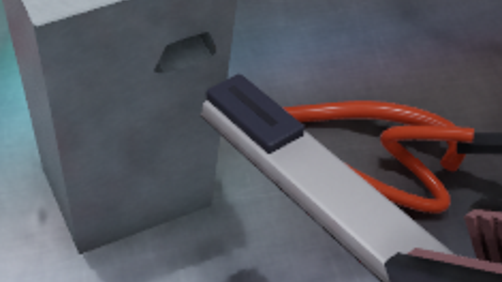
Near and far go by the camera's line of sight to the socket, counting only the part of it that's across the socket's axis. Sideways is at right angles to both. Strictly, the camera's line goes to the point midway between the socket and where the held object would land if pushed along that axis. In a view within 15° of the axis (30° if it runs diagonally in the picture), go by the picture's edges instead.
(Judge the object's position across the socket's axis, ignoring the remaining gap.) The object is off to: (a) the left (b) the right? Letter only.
b

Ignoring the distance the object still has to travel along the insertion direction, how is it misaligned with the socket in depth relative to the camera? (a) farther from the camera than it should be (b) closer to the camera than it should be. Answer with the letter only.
a

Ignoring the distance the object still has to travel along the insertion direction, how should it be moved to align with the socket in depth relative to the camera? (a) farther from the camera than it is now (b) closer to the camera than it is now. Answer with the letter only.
b

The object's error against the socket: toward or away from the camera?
Away

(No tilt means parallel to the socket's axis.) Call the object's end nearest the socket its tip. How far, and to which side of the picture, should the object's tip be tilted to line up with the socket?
14° to the right

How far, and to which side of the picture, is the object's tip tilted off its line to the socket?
14° to the left

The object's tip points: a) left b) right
a

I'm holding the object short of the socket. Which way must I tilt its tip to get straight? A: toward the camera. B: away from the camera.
A

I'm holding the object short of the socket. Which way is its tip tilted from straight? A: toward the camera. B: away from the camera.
B
